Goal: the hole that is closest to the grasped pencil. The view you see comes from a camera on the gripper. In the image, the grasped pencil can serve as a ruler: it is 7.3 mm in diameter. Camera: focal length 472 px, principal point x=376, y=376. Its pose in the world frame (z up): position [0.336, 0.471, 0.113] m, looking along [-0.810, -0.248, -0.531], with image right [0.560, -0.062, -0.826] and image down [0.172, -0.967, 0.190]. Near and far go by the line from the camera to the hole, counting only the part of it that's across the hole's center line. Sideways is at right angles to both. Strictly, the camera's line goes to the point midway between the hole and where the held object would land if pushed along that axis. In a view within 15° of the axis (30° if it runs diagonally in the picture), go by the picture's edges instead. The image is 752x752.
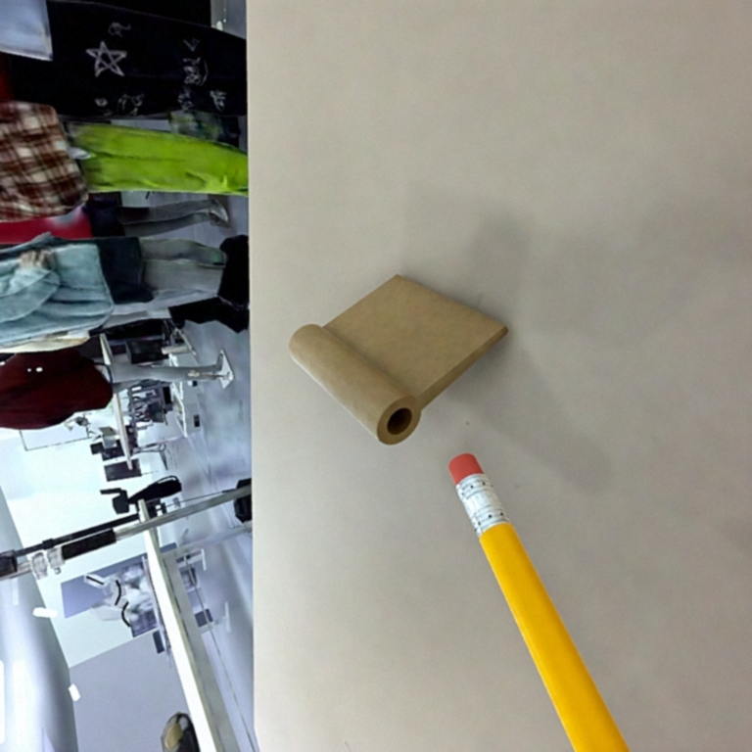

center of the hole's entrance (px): x=399, y=421
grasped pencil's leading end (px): x=461, y=461
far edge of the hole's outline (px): x=407, y=427
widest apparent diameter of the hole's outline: 31 px
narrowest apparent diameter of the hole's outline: 20 px
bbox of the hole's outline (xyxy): [386, 407, 412, 434]
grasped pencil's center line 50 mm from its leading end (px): x=585, y=717
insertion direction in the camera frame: [-0.56, -0.43, 0.71]
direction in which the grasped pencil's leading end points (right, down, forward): [-0.25, -0.65, 0.72]
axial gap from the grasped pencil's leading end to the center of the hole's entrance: 29 mm
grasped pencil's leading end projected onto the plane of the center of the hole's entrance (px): x=388, y=402
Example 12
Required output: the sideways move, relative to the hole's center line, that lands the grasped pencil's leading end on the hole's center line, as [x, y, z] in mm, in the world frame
[-2.1, -7.3, -4.8]
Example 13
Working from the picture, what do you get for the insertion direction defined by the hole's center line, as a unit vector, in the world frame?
[-0.96, 0.28, 0.00]
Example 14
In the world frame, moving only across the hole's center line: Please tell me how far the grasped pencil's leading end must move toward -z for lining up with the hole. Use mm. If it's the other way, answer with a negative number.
5
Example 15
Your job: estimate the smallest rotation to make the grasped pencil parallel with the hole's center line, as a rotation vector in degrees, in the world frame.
[5, 17, 13]
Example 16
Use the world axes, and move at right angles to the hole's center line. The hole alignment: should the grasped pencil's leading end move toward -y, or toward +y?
-y
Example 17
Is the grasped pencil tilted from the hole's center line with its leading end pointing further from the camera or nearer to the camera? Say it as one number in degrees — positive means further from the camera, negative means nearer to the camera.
4
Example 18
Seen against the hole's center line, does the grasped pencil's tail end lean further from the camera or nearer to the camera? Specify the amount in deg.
nearer, 4 degrees
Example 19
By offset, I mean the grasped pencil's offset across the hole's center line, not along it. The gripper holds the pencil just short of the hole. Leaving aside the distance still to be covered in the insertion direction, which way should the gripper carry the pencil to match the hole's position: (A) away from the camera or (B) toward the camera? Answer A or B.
A
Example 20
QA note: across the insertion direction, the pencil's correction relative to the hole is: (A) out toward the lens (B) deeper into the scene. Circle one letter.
B
